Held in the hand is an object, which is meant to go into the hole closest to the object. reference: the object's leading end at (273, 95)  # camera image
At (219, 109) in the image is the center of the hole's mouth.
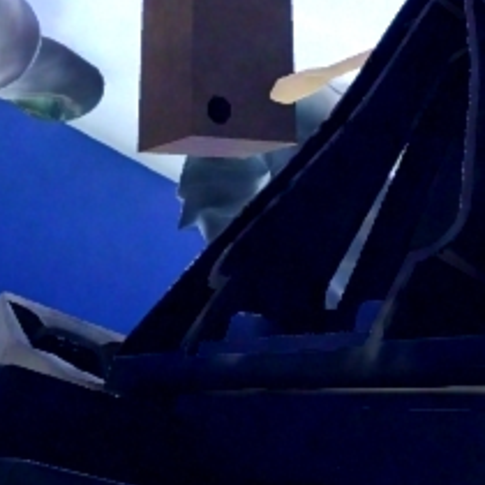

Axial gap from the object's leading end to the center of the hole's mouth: 14.1 mm

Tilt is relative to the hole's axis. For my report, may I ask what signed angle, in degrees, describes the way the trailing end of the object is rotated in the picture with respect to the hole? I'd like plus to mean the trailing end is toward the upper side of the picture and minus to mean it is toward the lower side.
+3°
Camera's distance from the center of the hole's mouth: 17.7 cm
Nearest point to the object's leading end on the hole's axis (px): (263, 95)
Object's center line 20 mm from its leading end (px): (346, 66)
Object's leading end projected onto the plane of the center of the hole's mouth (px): (228, 110)

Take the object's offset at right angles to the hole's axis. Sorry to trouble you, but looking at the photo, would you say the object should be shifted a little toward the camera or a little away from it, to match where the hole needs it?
toward

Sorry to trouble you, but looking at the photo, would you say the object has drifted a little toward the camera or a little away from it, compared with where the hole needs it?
away
